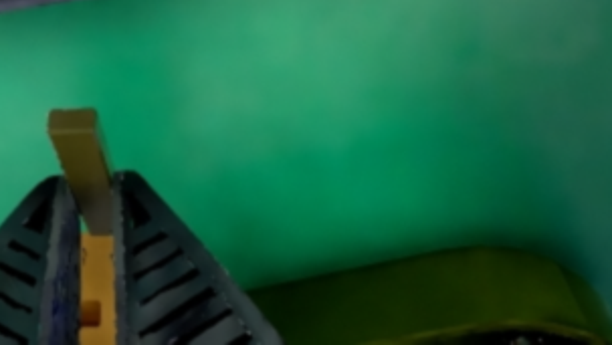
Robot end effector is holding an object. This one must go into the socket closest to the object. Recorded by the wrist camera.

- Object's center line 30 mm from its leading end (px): (70, 119)
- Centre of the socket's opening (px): (80, 313)
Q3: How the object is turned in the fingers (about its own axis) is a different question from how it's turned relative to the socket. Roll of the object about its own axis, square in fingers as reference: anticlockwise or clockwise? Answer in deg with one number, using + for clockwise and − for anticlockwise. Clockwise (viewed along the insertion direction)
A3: 3
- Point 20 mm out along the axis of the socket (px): (60, 285)
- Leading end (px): (109, 225)
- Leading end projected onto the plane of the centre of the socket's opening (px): (125, 266)
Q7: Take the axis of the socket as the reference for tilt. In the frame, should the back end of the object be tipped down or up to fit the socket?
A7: down
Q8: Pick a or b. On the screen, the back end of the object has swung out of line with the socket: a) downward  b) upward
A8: b
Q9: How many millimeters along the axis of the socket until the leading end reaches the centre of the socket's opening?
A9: Unclear from nearly end-on: roughly 11 to 26 mm. A look from the side would settle it.
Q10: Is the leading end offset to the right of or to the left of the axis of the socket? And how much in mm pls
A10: Right, 8 mm
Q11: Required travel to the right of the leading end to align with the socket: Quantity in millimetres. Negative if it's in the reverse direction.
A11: -8
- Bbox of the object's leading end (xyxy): [88, 213, 129, 237]
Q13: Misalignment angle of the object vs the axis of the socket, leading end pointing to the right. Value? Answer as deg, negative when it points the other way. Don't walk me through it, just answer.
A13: 2
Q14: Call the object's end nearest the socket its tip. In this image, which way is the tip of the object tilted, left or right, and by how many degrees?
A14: Right, 2 degrees
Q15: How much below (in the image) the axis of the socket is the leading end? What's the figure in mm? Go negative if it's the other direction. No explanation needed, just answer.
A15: -7
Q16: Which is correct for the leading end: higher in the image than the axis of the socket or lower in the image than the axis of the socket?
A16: Higher
